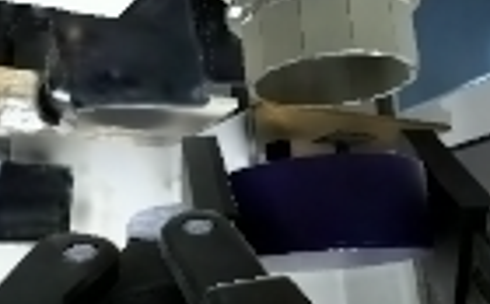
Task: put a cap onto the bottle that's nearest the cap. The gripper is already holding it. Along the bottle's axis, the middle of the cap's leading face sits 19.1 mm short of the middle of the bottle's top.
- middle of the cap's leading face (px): (316, 175)
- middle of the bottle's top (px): (331, 82)
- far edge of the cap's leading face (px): (319, 193)
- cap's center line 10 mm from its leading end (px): (321, 225)
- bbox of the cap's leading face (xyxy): [214, 149, 423, 195]
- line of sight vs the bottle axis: 72°
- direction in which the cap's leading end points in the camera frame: [-0.04, -0.94, 0.33]
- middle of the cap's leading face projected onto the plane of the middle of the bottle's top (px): (306, 84)
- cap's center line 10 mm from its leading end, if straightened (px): (321, 225)
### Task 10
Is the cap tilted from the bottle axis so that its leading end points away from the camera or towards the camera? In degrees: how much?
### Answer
0°
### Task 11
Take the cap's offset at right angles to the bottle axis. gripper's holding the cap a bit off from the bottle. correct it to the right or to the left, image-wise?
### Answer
to the right
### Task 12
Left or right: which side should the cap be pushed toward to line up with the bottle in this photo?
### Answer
right
